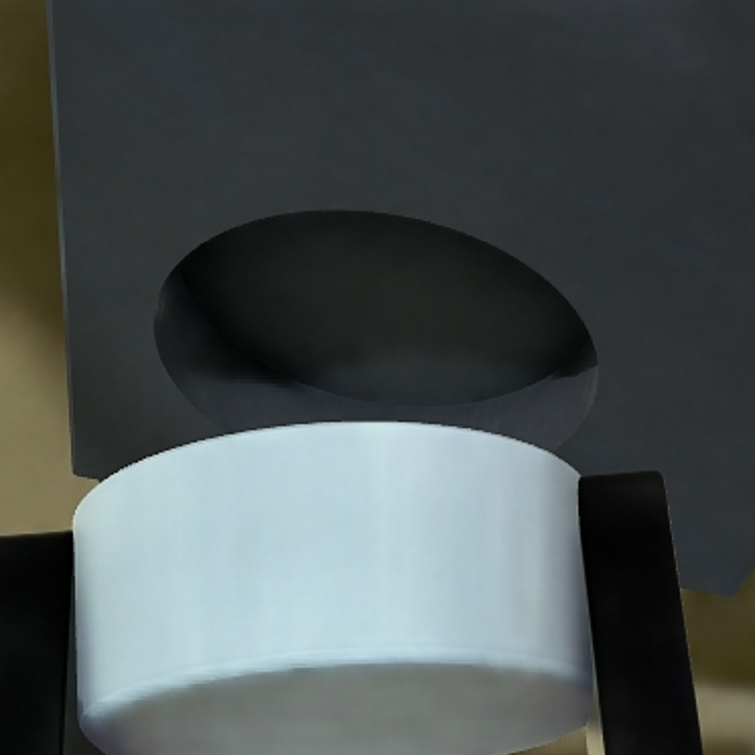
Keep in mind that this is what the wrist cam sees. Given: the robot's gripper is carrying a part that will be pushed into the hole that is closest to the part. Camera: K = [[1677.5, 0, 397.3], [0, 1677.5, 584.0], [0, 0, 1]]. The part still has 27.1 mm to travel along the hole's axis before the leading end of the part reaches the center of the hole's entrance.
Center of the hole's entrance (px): (374, 363)
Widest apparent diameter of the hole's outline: 449 px
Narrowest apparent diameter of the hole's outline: 268 px
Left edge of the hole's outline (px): (153, 324)
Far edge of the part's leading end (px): (312, 596)
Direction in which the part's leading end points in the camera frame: [-0.07, -0.95, 0.30]
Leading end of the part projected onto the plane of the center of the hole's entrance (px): (375, 276)
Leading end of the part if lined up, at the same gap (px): (334, 596)
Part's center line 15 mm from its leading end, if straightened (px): (306, 675)

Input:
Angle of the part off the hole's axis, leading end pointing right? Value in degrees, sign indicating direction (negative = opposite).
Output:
-12.5

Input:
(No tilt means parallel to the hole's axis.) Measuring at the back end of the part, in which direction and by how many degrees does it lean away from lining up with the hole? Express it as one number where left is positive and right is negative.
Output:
-12.5°

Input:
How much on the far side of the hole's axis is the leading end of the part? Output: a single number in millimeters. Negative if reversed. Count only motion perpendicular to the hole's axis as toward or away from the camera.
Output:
-14

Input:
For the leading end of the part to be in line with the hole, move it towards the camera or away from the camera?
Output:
Away

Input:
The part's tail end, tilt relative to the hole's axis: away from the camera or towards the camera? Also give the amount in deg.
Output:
Away, 10.8 degrees

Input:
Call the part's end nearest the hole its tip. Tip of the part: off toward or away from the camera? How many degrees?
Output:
Toward, 10.8°
